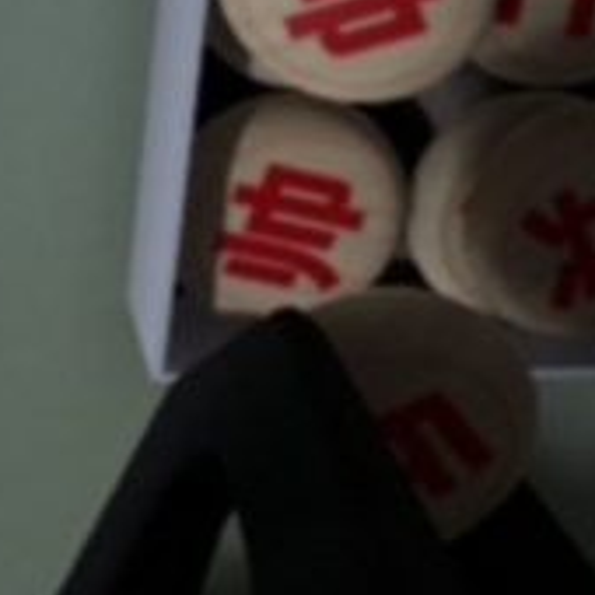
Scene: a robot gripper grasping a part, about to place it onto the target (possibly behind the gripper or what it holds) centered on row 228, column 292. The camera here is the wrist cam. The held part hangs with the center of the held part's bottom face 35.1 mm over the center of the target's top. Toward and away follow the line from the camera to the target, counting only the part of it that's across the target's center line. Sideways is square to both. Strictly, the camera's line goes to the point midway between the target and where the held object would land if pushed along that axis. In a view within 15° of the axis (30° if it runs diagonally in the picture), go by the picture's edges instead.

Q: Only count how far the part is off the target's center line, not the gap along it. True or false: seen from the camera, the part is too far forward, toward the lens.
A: True

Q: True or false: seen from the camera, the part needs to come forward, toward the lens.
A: False

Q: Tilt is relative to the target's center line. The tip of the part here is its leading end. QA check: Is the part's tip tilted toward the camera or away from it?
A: The tip is tilted 4° toward the camera.

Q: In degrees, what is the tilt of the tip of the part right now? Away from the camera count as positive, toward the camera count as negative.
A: -4°

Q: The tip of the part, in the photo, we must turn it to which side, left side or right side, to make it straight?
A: left

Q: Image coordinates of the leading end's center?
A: (374, 395)

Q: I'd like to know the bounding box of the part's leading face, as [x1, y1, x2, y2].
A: [229, 277, 517, 501]

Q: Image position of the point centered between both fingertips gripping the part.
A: (352, 427)

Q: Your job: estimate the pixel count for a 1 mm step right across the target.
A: 9.5

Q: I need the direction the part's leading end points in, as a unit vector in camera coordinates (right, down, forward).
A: [-0.11, -0.56, 0.82]
